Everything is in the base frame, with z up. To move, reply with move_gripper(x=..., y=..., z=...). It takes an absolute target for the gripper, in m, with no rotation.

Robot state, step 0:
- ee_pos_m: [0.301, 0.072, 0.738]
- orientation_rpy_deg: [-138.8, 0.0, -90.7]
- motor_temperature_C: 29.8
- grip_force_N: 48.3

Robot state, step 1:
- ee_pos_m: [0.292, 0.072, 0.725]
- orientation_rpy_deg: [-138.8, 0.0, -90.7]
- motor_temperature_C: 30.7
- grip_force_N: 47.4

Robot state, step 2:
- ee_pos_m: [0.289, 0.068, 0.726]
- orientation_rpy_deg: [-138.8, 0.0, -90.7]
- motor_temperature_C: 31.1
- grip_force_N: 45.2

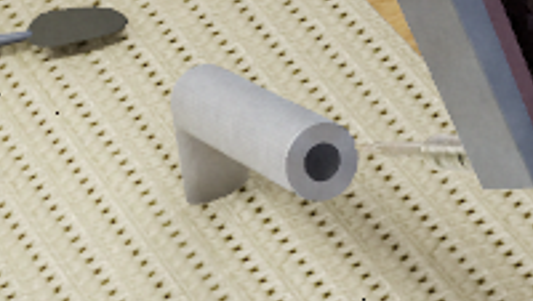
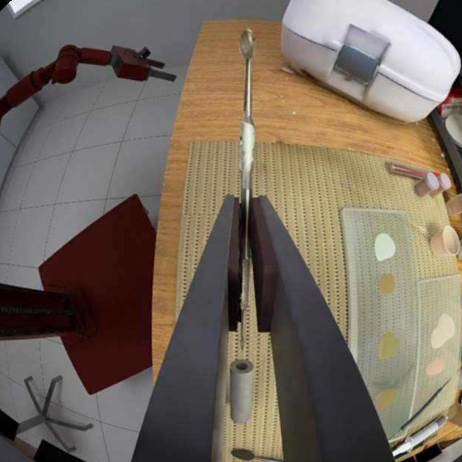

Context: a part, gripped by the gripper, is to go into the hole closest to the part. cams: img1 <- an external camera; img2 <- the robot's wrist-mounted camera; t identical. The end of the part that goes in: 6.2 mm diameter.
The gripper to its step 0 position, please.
move_gripper(x=0.301, y=0.072, z=0.738)

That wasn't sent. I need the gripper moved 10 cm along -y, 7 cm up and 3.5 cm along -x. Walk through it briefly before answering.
Now at [0.289, 0.068, 0.726]
Move by [-0.035, -0.100, 0.070]
x: 0.289 - 0.035 = 0.254
y: 0.068 - 0.100 = -0.032
z: 0.726 + 0.070 = 0.796
Answer: move_gripper(x=0.254, y=-0.032, z=0.796)
